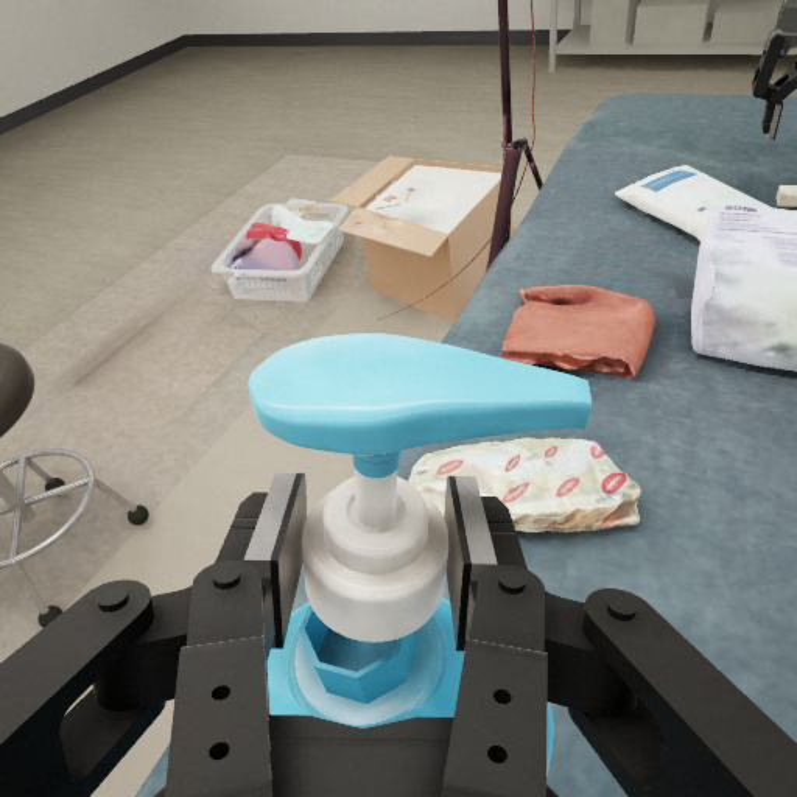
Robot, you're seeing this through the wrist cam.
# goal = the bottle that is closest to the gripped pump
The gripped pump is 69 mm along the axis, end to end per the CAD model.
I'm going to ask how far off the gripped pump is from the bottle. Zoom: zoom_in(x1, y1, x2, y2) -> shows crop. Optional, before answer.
zoom_in(40, 310, 480, 750)
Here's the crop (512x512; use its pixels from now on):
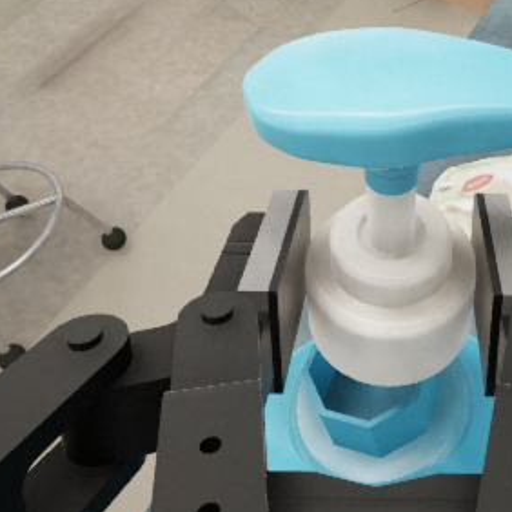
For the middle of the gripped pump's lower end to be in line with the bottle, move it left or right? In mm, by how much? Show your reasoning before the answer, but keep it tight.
Leading end at (390, 310), bottle at (366, 362)
Gap along the axis ≈ 13.1 mm
Pushed straight on, it lands at (399, 341)
Its miss has a component of 37.4 px right
Scale that way ≈ 4.42 px/mm
Offset = 37.4 / 4.42 = 8.5 mm
So: 8.5 mm left
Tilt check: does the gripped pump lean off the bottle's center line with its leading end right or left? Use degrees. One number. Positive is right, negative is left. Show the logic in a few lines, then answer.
Leading end at (390, 310)
50 mm back along its center line: (391, 148)
If it were straight, that would be at (347, 153)
The difference has a component of 43.7 px right
At about 5.74 px/mm, that's 43.7 / 5.74 = 7.6 mm
Its tail end leans asin(7.6 / 50) = 9° that way, so its leading end points left
So: -9
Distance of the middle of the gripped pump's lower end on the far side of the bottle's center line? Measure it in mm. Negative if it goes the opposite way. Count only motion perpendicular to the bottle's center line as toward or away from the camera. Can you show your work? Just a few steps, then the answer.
Leading end at (390, 310), bottle at (366, 362)
Gap along the axis ≈ 13.1 mm
Pushed straight on, it lands at (399, 341)
Its miss has a component of 9.3 px farther from the camera
Scale that way ≈ 3.92 px/mm
Offset = 9.3 / 3.92 = 2.4 mm
So: +2.4
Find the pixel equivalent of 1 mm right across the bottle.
4.5
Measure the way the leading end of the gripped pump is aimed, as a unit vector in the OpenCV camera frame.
[-0.03, 0.75, 0.66]
